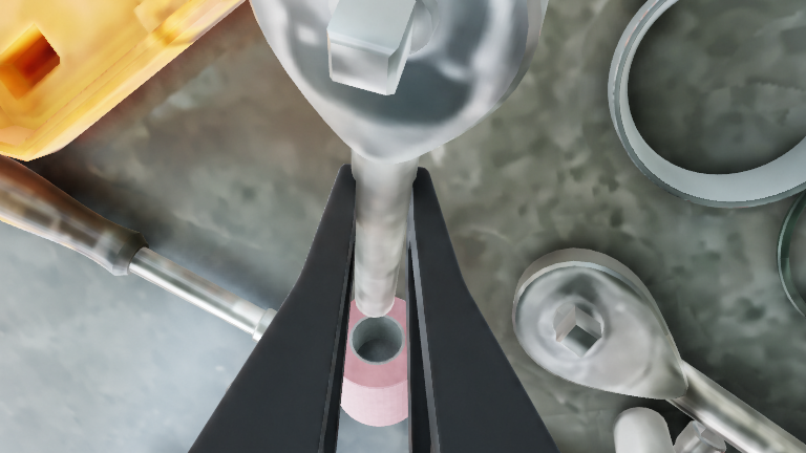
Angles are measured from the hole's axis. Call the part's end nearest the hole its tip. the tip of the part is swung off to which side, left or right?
left

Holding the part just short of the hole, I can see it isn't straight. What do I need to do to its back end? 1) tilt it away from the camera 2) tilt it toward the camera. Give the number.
1

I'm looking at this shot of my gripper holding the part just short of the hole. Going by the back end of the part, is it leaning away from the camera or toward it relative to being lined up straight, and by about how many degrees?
Toward the camera, 10°
